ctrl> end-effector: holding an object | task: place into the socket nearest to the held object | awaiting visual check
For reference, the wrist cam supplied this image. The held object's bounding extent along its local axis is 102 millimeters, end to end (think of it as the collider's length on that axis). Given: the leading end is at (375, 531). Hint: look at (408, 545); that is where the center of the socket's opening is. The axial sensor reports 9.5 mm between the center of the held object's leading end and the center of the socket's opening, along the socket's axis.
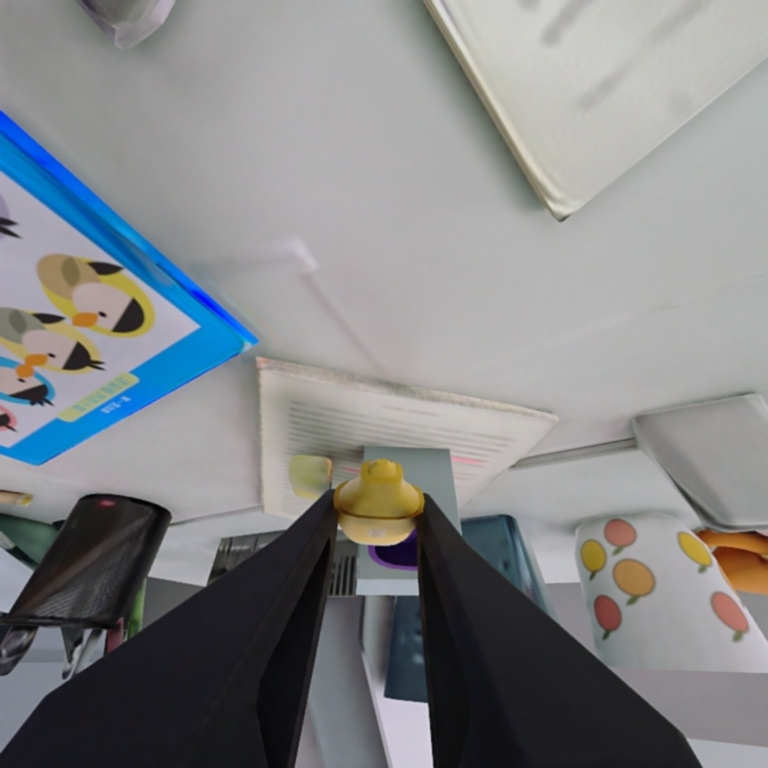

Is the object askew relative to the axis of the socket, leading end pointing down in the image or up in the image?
up
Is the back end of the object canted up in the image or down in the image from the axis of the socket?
down
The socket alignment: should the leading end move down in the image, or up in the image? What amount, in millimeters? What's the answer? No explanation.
down, 3.5 mm
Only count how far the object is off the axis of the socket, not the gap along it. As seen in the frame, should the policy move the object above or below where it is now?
Below
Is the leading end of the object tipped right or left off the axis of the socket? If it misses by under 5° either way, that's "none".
none
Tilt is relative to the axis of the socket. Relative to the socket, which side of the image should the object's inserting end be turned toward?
Left
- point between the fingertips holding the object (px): (377, 505)
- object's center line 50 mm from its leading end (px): (377, 511)
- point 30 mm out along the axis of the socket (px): (419, 527)
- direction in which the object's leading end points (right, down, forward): [-0.03, 0.52, 0.86]
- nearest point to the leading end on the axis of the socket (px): (411, 540)
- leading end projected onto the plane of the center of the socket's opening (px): (374, 536)
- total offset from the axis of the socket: 16.7 mm
